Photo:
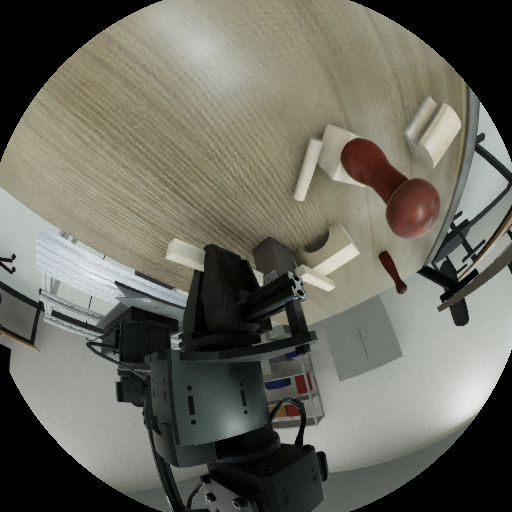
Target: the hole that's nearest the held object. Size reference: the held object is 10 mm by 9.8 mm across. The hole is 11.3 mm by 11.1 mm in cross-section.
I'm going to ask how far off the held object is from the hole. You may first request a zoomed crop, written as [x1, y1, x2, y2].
[220, 240, 320, 340]
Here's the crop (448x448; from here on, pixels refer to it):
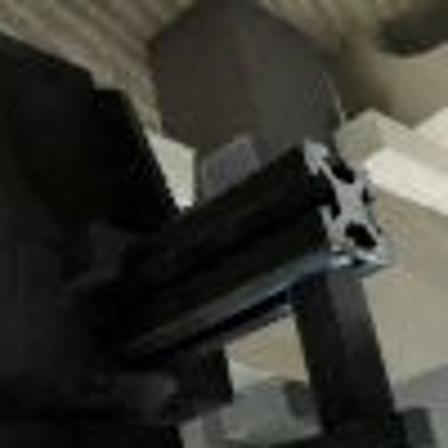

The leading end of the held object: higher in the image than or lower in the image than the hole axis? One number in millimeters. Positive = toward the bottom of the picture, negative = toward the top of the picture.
3.9

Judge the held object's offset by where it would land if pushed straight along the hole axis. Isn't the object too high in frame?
No

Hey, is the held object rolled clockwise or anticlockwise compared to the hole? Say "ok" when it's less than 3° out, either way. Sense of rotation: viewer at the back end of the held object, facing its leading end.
Clockwise

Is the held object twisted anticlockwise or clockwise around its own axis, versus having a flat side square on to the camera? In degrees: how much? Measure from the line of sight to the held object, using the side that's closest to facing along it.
Anticlockwise, 26.1°

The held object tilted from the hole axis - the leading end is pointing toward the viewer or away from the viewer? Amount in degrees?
Can't tell exactly from this view: probably between 7.0° toward and 21.0° away. A closer look or another angle would help.

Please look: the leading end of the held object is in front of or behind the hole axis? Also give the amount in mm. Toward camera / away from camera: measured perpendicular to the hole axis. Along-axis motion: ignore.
In front, 2.9 mm

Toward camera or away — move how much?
2.9 mm away from the camera.

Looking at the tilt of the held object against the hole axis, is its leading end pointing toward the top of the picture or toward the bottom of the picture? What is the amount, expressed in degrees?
Hard to tell from this view: probably between 5.0° up and 23.0° down. I'd look again from closer, or from another side.

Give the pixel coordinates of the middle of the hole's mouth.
(230, 177)

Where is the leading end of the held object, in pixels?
(173, 182)

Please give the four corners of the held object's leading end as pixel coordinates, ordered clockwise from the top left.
(153, 161), (195, 147), (194, 205), (152, 216)

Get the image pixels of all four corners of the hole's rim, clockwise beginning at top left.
(202, 166), (245, 137), (260, 190), (214, 218)

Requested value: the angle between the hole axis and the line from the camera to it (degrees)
43.6°

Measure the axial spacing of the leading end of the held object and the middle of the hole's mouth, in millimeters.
15.7 mm

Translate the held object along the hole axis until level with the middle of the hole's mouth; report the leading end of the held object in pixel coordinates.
(234, 202)

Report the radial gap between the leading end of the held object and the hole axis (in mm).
4.9 mm
